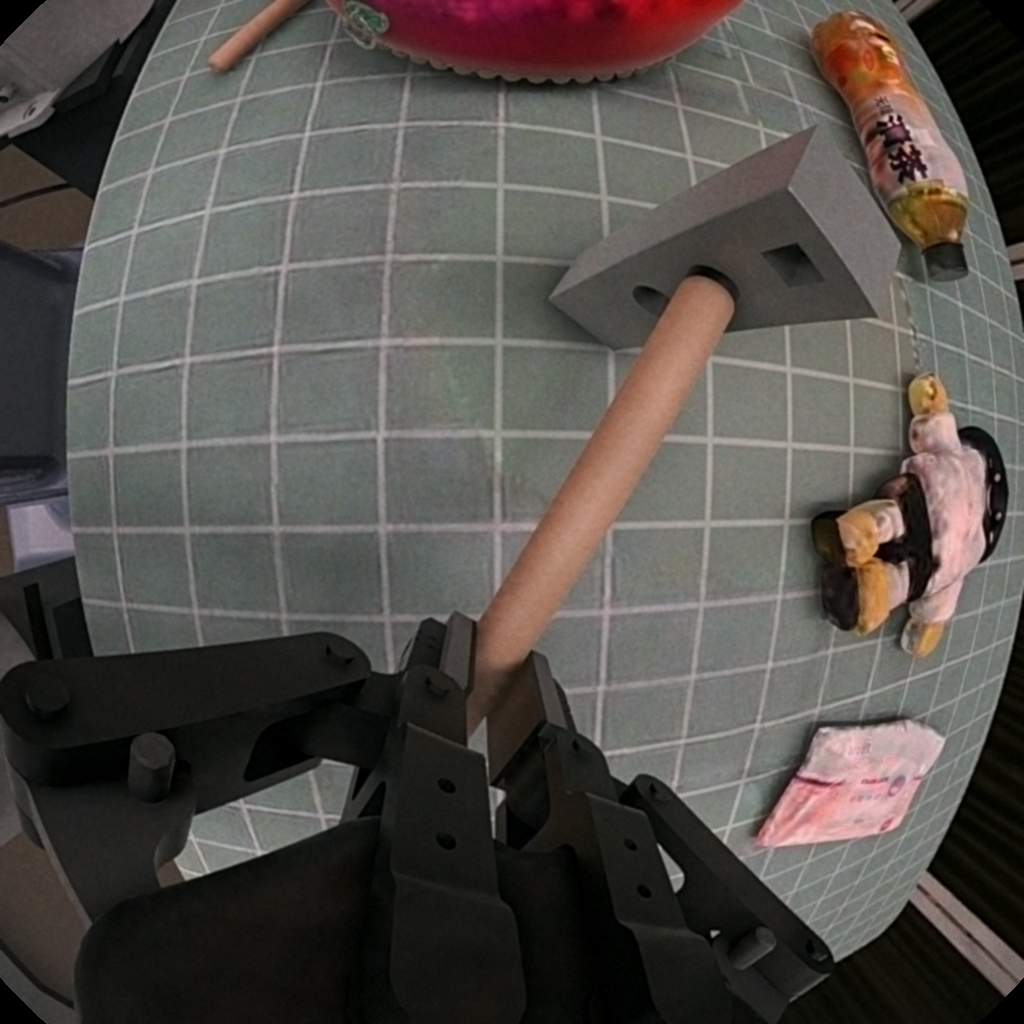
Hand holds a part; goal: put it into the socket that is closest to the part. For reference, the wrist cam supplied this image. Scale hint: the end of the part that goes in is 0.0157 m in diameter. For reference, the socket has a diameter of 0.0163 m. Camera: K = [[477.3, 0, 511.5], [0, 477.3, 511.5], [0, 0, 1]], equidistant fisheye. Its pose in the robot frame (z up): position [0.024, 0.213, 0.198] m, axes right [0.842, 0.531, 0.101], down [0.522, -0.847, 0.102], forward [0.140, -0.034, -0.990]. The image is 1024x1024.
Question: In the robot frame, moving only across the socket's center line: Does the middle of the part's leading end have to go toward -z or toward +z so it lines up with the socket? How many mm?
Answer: -z, 2 mm

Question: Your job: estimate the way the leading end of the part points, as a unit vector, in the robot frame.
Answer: [-0.03, 1.00, 0.09]

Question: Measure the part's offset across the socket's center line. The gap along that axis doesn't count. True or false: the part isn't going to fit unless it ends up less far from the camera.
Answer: False

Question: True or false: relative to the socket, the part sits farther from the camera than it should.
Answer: False

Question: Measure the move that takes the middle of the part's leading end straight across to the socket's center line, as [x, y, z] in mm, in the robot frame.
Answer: [0.2, 0.0, -1.6]

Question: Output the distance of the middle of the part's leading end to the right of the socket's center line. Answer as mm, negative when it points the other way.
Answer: 0

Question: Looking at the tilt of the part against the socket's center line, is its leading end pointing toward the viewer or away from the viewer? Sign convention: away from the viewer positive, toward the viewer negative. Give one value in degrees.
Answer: -5.3

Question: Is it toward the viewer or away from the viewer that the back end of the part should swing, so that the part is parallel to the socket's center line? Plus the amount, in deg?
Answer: toward, 5.3°
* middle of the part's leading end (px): [711, 289]
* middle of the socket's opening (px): [712, 286]
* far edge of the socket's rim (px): [705, 299]
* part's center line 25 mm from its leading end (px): [669, 364]
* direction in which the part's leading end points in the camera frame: [0.51, -0.85, -0.12]
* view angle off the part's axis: 62.0°
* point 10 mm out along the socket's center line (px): [697, 312]
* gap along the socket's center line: 2 mm
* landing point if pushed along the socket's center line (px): [715, 283]
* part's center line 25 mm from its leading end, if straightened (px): [670, 361]
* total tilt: 5.3°
